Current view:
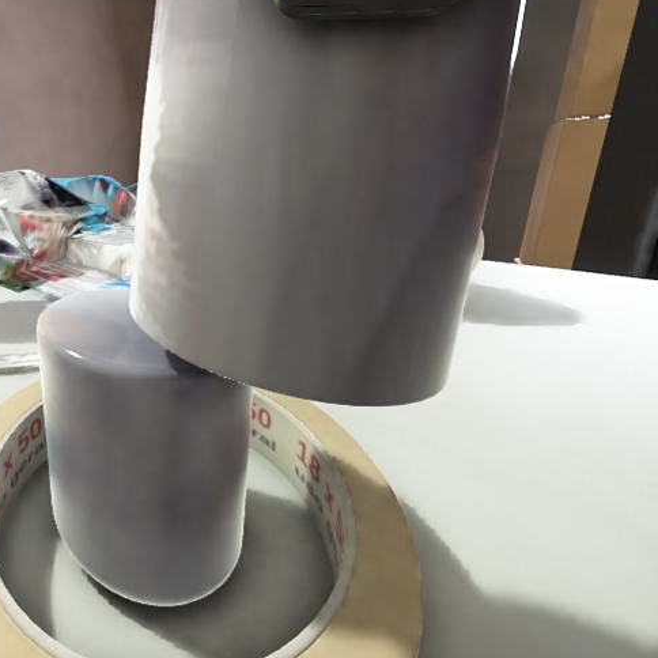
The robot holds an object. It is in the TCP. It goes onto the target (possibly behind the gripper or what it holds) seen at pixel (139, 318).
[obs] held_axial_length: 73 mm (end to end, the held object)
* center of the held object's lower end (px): (263, 322)
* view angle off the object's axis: 66 degrees
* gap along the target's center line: 5.7 mm
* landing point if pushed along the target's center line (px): (261, 352)
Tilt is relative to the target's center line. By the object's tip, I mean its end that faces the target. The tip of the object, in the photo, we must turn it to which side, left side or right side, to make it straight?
right
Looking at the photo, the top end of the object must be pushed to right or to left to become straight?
left
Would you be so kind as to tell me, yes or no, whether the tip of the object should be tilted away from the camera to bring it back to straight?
No
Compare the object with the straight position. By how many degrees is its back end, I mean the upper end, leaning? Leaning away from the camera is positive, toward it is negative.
-2°
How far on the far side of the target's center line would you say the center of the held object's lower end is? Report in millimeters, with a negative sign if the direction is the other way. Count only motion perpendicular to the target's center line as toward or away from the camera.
-11.5
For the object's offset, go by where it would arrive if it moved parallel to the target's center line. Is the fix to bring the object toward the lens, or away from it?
Away from the lens, 11.5 mm.
